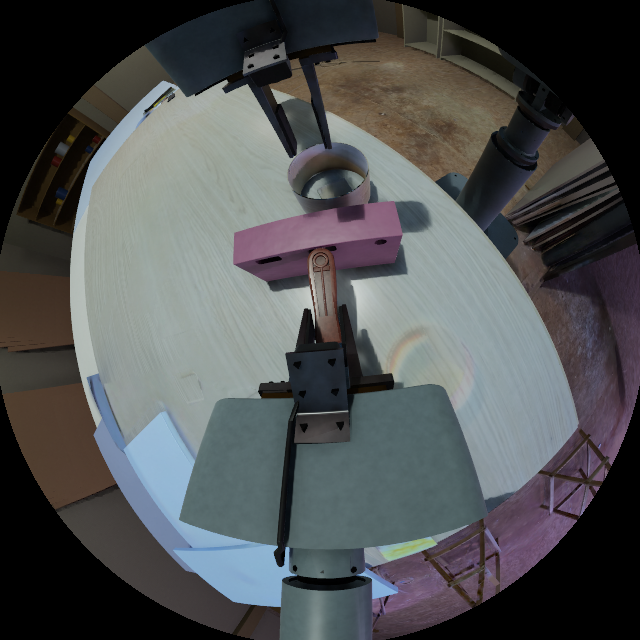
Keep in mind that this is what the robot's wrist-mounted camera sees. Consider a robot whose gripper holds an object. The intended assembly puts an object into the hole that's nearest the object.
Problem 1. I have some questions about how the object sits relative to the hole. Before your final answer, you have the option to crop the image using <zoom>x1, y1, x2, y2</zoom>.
<zoom>240, 220, 380, 360</zoom>
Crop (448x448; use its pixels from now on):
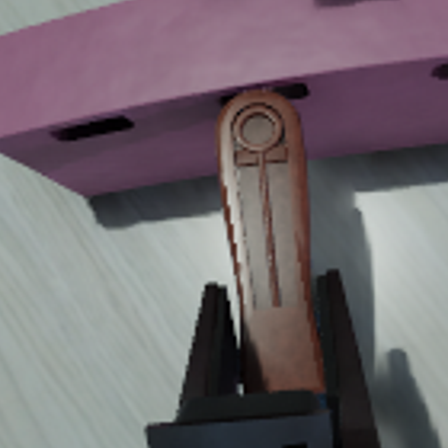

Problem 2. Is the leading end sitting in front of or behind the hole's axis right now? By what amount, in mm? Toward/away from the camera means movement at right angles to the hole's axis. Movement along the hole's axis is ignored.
Can't tell exactly from this view: probably between 9.0 mm in front and 3.0 mm behind. A closer look or another angle would help.

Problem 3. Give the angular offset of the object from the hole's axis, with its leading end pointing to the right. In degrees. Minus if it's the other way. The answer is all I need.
0

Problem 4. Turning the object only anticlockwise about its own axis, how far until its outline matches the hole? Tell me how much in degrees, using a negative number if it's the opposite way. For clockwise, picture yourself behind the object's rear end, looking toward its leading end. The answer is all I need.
7
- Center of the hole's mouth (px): (263, 96)
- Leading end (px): (255, 93)
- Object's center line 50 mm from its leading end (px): (269, 240)
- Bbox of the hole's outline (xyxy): [216, 83, 310, 109]
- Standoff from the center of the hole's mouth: 0.2 mm
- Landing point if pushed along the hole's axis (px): (254, 93)
